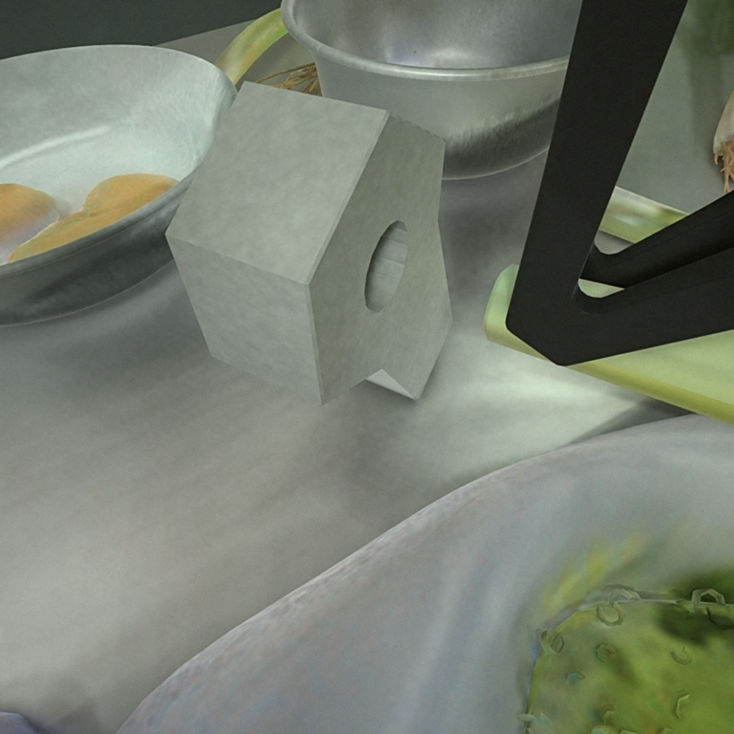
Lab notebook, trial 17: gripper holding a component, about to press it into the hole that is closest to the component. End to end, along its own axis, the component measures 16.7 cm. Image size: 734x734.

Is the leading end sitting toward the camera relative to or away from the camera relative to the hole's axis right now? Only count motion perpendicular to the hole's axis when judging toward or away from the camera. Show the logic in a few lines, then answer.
Leading end at [493, 298], hole at [387, 268]
Gap along the axis ≈ 25.6 mm
Pushed straight in, it lands at [385, 263]
Its miss has a component of 3.3 px toward the camera
Scale that way ≈ 1.56 px/mm
Offset = 3.3 / 1.56 = 2.1 mm
=> Toward

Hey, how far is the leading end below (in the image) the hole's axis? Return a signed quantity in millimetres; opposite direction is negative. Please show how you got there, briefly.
Leading end at [493, 298], hole at [387, 268]
Gap along the axis ≈ 25.6 mm
Pushed straight in, it lands at [385, 263]
Its miss has a component of 4.4 px up in the image
Scale that way ≈ 4.42 px/mm
Offset = 4.4 / 4.42 = 1.0 mm
=> -1.0

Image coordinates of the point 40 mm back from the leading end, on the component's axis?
[697, 365]

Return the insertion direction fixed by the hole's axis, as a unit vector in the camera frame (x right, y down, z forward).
[-0.87, -0.35, 0.33]

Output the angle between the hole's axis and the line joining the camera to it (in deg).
69°

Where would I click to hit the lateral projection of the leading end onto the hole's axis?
[492, 303]

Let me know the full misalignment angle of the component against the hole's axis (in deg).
2°
